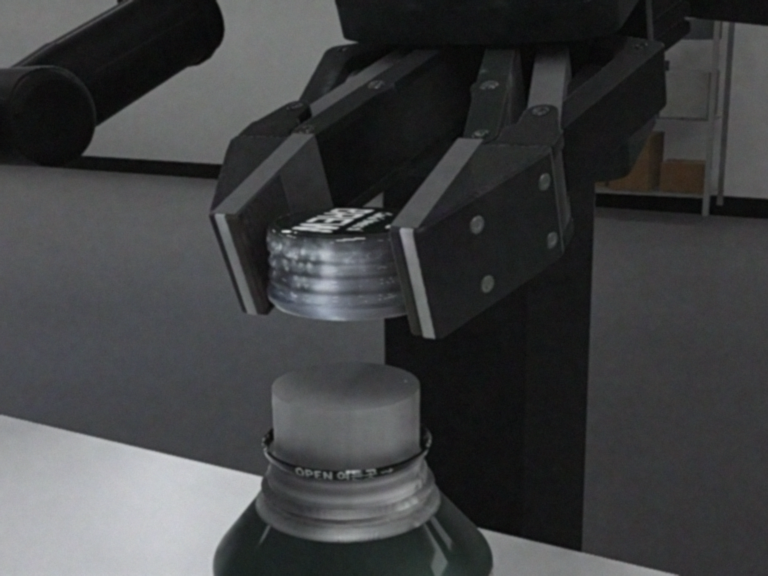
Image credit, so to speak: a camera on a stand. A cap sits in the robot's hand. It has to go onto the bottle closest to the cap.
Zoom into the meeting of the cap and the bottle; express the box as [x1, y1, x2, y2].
[160, 150, 510, 500]
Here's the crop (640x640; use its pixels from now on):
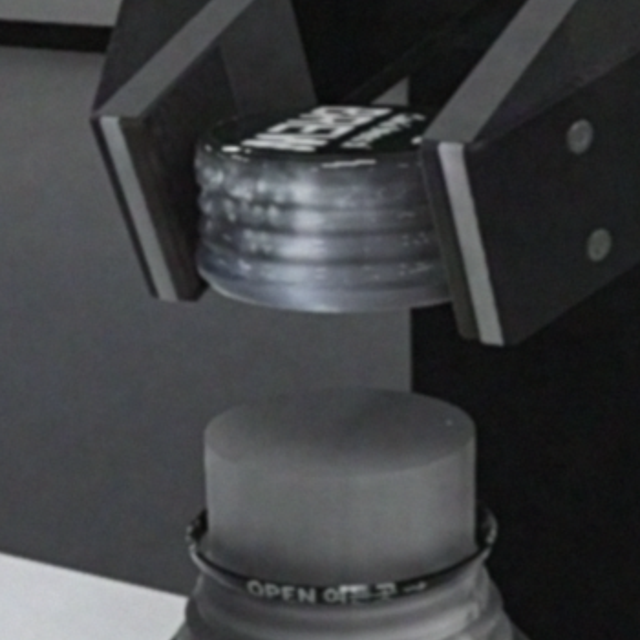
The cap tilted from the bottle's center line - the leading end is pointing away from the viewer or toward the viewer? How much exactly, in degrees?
Away, 1 deg
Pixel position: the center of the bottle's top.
(339,429)
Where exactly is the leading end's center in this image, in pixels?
(354,272)
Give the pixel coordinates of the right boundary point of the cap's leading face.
(510,268)
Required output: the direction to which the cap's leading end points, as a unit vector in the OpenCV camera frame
[0.02, 0.97, 0.25]
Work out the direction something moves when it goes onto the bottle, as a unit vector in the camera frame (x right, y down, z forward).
[0.01, 0.97, 0.24]
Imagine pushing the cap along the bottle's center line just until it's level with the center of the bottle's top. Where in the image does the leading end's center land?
(357,427)
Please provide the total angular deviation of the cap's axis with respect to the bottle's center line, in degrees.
1 deg
